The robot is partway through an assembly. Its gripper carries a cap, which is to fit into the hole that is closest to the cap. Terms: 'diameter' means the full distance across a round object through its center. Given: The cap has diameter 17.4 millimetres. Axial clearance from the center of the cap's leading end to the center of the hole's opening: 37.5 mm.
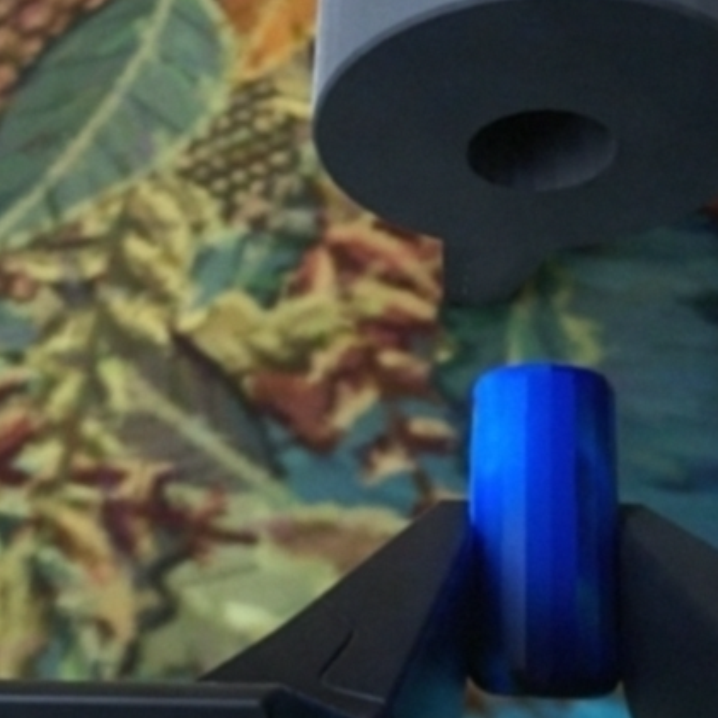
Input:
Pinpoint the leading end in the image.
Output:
(543, 385)
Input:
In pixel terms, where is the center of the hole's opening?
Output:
(540, 153)
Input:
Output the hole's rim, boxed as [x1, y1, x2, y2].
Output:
[465, 109, 615, 190]
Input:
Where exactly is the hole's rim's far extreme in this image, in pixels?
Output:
(541, 191)
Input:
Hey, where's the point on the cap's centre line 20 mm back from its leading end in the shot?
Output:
(544, 548)
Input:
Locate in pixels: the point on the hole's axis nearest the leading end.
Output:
(547, 401)
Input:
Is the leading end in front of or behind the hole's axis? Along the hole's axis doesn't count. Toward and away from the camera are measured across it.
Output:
in front
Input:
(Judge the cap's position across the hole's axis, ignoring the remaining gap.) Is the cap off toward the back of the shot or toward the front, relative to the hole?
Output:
Toward the front
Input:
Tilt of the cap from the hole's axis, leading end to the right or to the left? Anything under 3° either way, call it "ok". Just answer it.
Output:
ok
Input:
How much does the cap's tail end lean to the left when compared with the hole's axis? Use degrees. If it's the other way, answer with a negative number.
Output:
1
